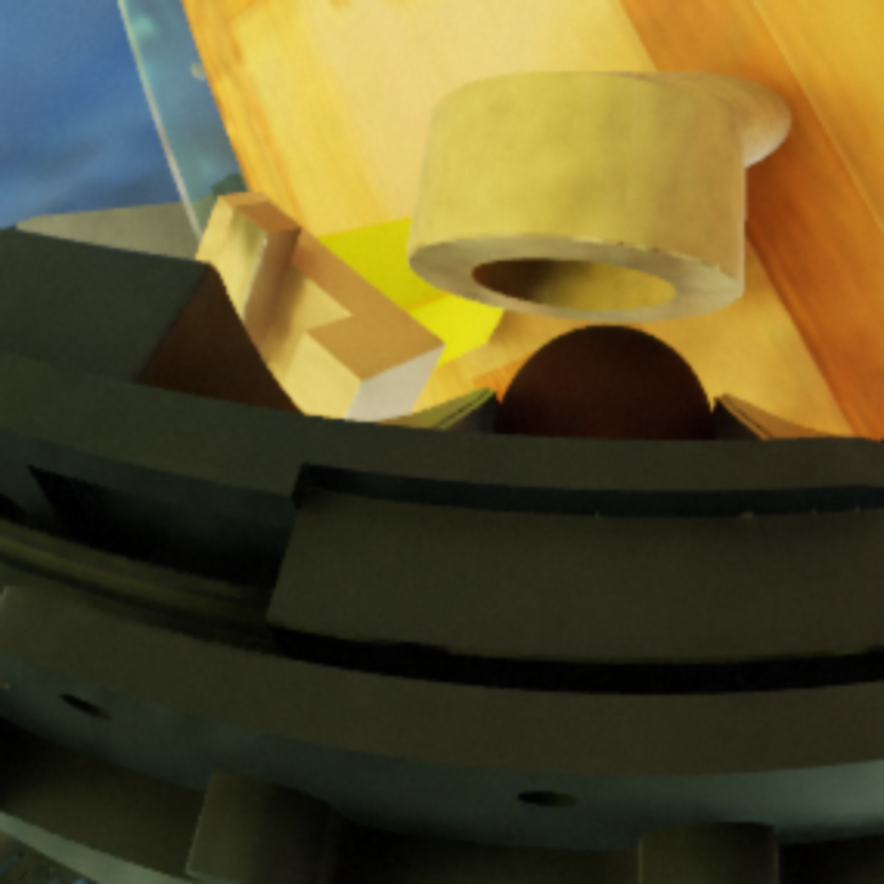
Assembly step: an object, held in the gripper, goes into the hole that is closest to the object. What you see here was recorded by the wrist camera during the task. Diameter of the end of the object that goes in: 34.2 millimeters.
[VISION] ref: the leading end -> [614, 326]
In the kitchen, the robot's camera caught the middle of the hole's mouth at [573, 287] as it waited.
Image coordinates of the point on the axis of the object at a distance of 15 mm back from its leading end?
[608, 406]
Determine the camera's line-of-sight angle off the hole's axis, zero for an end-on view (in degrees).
76.3
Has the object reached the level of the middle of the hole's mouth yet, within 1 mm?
No
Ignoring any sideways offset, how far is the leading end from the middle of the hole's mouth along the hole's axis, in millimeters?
5.9 mm
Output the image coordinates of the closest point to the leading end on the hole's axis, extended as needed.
[570, 318]
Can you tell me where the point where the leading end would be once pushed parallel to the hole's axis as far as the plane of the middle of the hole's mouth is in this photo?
[617, 295]
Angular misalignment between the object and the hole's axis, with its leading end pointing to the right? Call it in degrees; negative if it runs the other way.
0.5
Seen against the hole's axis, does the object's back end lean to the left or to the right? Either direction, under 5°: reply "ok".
ok
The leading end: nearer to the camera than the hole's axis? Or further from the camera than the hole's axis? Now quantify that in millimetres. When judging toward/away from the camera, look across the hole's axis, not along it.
Can't tell exactly from this view: probably between 4.0 mm nearer and 7.0 mm further. I'd look again from closer, or from another side.
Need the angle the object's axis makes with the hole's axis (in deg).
0.6
